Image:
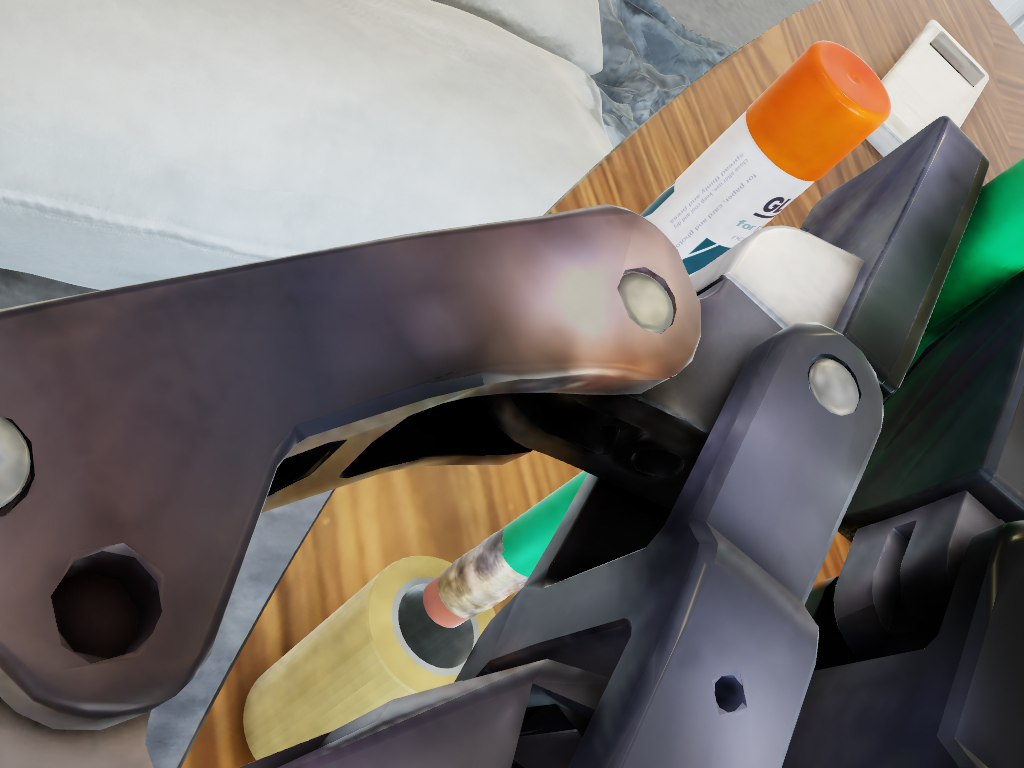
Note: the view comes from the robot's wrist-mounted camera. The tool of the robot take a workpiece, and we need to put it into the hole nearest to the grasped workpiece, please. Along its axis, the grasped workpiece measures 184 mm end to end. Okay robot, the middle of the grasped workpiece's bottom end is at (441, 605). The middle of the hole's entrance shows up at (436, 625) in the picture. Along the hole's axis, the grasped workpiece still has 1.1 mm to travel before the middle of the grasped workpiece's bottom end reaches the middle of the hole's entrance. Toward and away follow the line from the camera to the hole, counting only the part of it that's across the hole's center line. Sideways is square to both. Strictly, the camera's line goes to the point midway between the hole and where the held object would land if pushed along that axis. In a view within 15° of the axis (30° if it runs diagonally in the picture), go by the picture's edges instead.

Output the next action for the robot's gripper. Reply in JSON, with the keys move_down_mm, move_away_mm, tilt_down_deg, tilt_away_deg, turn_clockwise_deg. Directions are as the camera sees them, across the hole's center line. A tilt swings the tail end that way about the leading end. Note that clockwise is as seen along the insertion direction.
{"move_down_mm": 2.2, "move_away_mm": -2.5, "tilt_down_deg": -1, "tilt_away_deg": 0, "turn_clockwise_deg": 0}
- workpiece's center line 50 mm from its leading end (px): (617, 482)
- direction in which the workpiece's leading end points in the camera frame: [-0.55, 0.48, 0.68]
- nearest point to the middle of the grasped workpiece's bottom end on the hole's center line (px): (439, 623)
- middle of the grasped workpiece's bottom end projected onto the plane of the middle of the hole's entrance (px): (438, 608)
